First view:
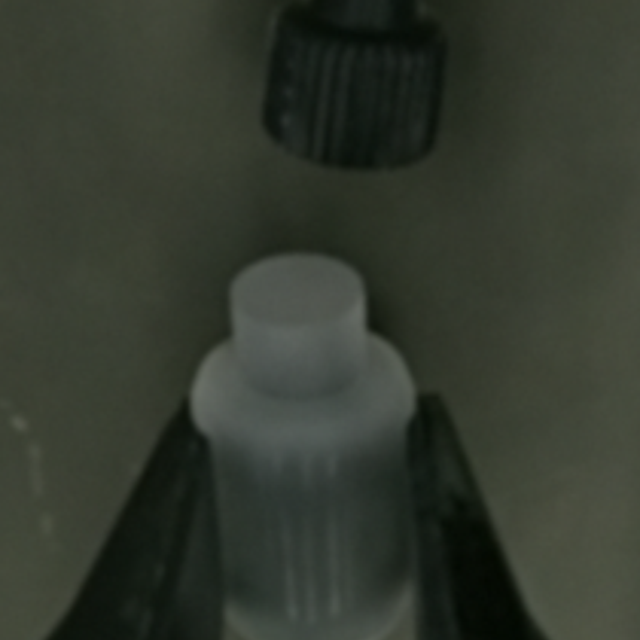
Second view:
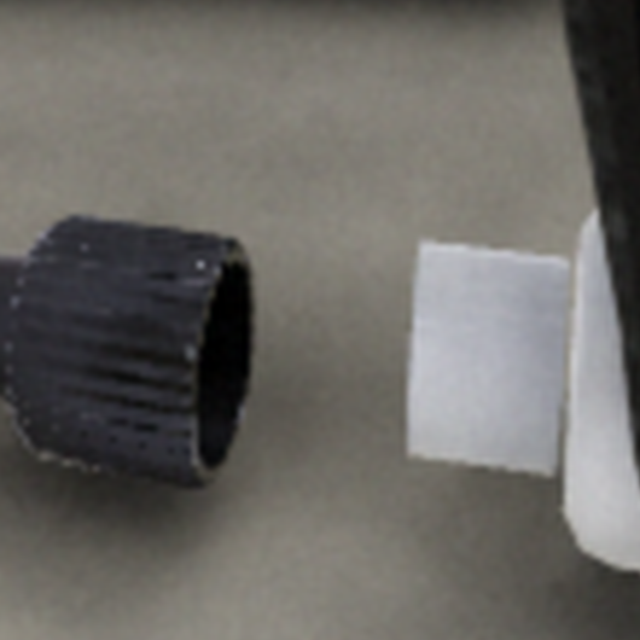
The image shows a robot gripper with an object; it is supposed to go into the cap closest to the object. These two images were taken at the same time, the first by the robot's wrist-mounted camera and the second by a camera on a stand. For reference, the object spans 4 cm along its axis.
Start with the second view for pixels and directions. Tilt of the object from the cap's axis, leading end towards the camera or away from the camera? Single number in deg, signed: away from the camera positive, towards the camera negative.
-6
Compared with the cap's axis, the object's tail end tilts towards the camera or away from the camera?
Away
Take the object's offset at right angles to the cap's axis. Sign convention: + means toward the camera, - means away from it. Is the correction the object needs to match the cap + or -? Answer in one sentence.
The correction is -.
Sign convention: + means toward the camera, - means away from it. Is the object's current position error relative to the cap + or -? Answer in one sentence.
The error is +.
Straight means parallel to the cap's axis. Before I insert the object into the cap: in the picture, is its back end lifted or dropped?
Lifted
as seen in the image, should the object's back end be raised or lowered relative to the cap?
it should be lowered.
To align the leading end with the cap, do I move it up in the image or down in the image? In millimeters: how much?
3.1 mm down
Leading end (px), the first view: (296, 289)
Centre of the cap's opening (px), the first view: (348, 134)
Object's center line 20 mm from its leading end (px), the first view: (305, 458)
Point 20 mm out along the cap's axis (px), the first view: (325, 317)
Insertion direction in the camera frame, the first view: [0.11, -0.91, -0.39]
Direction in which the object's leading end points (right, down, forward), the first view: [-0.03, -0.91, -0.40]
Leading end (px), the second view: (416, 348)
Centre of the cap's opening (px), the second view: (224, 365)
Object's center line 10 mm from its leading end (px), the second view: (593, 372)
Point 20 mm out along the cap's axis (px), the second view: (550, 434)
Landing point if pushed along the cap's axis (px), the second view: (202, 307)
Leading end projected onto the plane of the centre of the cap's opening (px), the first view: (310, 166)
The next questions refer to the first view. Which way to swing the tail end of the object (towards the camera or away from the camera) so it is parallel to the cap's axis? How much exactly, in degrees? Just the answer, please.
1° towards
